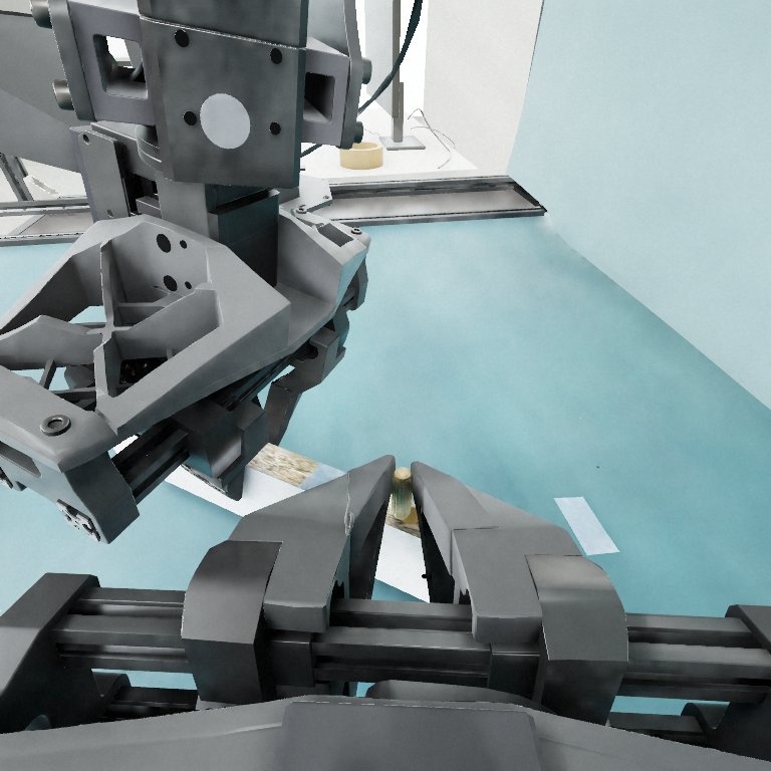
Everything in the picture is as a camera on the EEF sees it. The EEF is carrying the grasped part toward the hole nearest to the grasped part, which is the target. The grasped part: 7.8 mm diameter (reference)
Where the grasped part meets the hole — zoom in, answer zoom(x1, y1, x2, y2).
zoom(350, 450, 460, 560)
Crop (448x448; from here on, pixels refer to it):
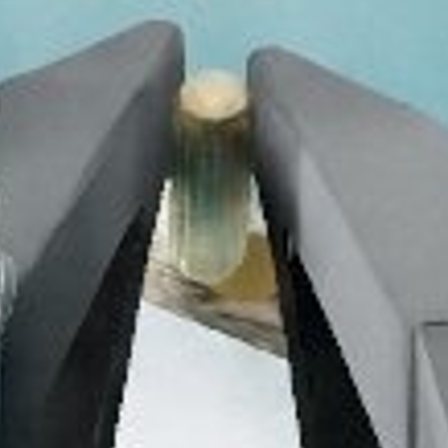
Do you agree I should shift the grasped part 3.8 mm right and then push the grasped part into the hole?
Not yet. Tilt the grasped part's upper end 3° to the near side, pivoting on its leading end. Then make that move, and push it straight in.
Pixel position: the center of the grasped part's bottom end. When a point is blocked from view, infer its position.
[206, 258]
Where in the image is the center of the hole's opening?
[244, 266]
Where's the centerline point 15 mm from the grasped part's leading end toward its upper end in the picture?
[211, 161]
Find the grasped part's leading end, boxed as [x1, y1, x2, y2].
[170, 228, 242, 289]
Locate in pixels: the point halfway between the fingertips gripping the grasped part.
[215, 77]
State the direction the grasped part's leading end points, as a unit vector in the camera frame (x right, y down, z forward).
[-0.01, 0.79, 0.61]
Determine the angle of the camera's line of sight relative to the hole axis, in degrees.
32
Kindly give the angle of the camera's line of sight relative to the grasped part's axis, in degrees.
36
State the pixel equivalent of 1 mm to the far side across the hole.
8.8
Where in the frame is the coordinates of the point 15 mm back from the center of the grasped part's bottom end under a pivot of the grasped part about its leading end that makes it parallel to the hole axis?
[210, 168]
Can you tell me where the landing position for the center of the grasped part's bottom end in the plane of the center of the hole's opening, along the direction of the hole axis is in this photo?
[206, 264]
